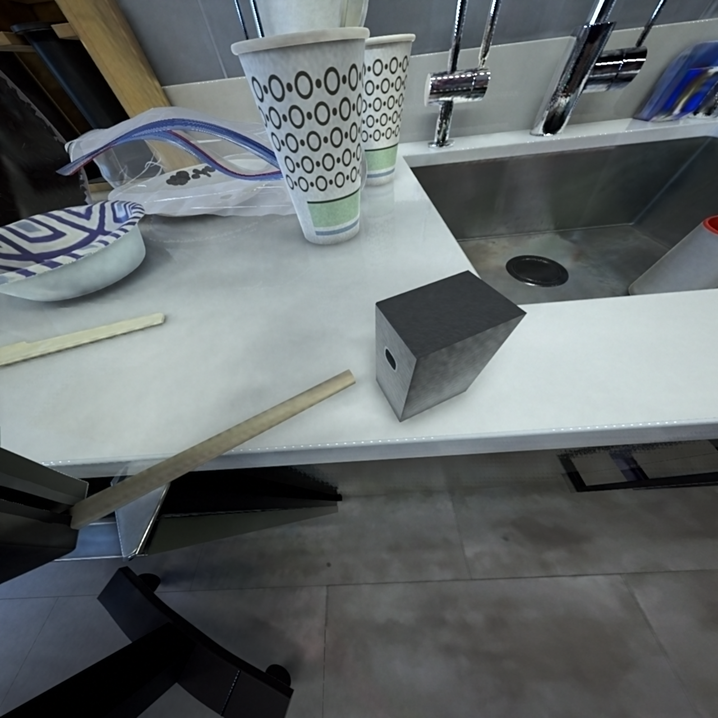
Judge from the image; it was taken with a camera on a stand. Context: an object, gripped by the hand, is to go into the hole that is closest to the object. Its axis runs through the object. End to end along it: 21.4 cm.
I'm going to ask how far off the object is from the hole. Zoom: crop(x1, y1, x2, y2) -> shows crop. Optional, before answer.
crop(260, 290, 430, 460)
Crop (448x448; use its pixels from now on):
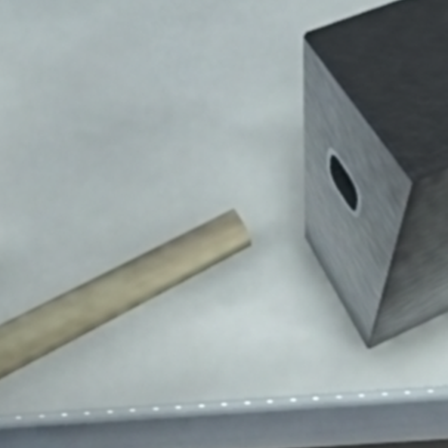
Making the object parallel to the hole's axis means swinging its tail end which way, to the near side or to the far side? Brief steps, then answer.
If it were straight, the object would be seen about 83° from end-on
It's seen about 80° from end-on
Its tail end leans 83 - 80 = 3° to the near side, so its leading end points to the far side
=> far side
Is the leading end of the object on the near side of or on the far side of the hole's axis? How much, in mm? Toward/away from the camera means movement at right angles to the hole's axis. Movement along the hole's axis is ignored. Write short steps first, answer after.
Leading end at x=242, y=227, hole at x=343, y=182
Gap along the axis ≈ 16.5 mm
Pushed straight in, it lands at x=348, y=183
Its miss has a component of 4.2 px to the near side
Scale that way ≈ 2.19 px/mm
Offset = 4.2 / 2.19 = 1.9 mm
=> 1.9 mm to the near side
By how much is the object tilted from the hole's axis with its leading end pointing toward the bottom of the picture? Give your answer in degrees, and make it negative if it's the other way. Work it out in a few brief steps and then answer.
Leading end at x=242, y=227
20 mm back along its center line: x=105, y=295
If it were straight, that would be at x=102, y=284
The difference has a component of 10.8 px toward the bottom of the picture
At about 7.7 px/mm, that's 10.8 / 7.7 = 1.4 mm
Its tail end leans asin(1.4 / 20) = 4° that way, so its leading end points toward the top of the picture
=> -4
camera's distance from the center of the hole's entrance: 8.1 cm
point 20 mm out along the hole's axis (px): x=216, y=234
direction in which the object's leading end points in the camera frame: [0.88, -0.42, 0.23]
